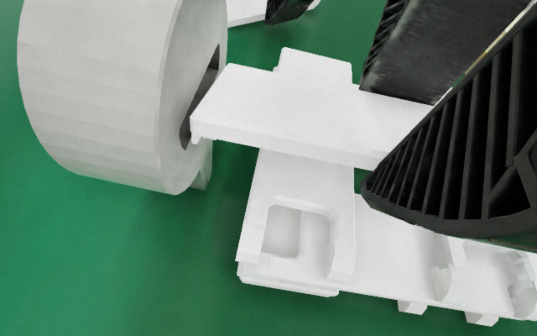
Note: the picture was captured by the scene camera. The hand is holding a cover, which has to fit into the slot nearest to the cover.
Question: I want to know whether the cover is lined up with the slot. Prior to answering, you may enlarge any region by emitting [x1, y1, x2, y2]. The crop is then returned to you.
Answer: [90, 0, 400, 310]
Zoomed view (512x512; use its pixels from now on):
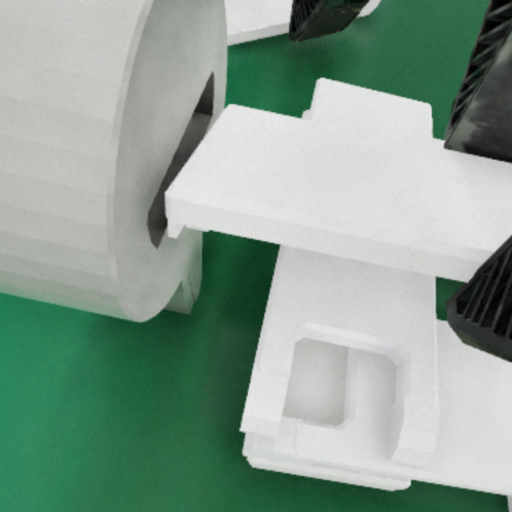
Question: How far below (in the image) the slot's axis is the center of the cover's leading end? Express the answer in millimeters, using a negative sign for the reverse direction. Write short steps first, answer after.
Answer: Leading end at [199, 161], slot at [186, 154]
Gap along the axis ≈ 2.7 mm
Pushed straight in, it lands at [184, 157]
Its miss has a component of 3.1 px down in the image
Scale that way ≈ 5.7 px/mm
Offset = 3.1 / 5.7 = 0.5 mm
Answer: +0.5
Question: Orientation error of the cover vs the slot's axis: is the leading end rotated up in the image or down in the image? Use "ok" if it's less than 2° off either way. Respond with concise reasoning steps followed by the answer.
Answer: Leading end at [199, 161]
50 mm back along its center line: [469, 217]
If it were straight, that would be at [465, 223]
The difference has a component of 7.0 px up in the image
At about 5.6 px/mm, that's 7.0 / 5.6 = 1.2 mm
Its back end leans asin(1.2 / 50) = 1° that way, so its leading end points down in the image
Answer: ok
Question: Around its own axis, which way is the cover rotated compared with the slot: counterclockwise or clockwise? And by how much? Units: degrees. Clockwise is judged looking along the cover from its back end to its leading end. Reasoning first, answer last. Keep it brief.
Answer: Across its leading end, its midline runs from [199, 184] to [200, 135]
Matched to the slot, that would run from [201, 179] to [197, 140]
So it's rolled about 18° clockwise
Answer: 18° clockwise
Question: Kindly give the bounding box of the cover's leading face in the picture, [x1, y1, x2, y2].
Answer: [162, 102, 224, 235]
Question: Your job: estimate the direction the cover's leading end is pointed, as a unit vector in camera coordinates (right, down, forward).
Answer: [-0.98, -0.20, -0.02]
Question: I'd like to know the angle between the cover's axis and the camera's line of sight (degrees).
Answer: 76
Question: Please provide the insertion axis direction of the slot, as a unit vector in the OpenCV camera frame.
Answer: [-0.97, -0.22, -0.05]
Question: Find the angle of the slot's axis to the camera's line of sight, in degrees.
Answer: 76
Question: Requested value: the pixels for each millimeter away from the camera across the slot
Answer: 1.4
